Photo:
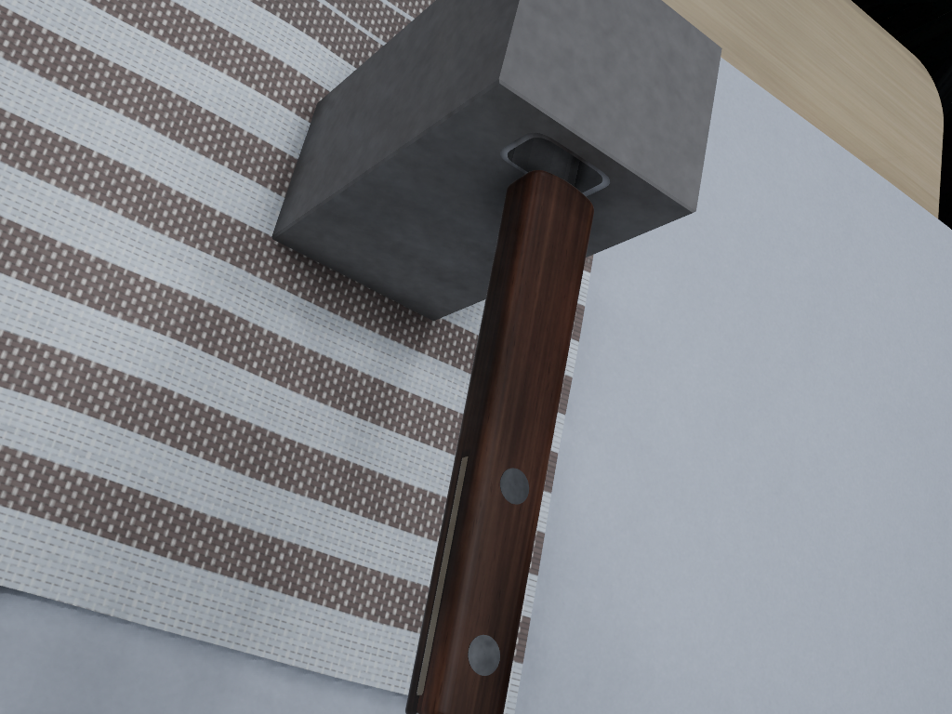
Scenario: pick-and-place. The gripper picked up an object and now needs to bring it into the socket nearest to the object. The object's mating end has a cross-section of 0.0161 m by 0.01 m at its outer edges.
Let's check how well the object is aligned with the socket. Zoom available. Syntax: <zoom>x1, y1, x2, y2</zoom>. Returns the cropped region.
<zoom>330, 20, 790, 480</zoom>
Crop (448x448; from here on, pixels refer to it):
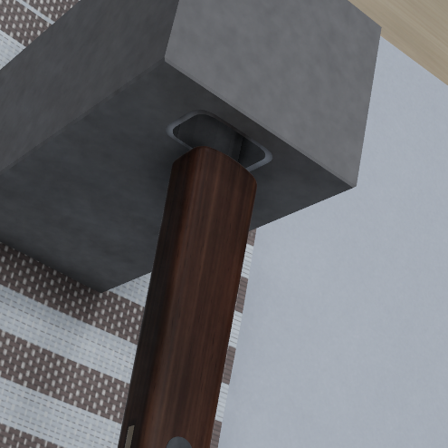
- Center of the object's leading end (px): (216, 165)
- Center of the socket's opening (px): (219, 143)
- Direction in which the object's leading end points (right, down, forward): [0.19, -0.88, 0.45]
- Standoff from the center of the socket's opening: 3.3 mm
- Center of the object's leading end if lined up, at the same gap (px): (216, 157)
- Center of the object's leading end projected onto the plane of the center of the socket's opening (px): (219, 151)
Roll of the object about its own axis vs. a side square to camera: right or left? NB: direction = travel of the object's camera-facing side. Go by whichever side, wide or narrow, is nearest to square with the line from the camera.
Right
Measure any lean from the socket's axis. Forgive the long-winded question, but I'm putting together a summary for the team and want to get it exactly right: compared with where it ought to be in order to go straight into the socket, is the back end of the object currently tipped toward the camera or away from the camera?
Toward
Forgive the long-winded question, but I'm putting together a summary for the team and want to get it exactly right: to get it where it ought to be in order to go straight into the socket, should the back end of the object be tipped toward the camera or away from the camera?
Away
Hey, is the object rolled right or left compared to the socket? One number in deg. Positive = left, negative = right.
0
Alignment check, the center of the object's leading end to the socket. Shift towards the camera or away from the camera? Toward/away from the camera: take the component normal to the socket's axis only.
Towards
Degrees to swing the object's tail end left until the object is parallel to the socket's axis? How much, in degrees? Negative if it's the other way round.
2
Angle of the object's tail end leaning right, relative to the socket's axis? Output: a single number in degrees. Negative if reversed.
2
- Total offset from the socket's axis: 2.5 mm
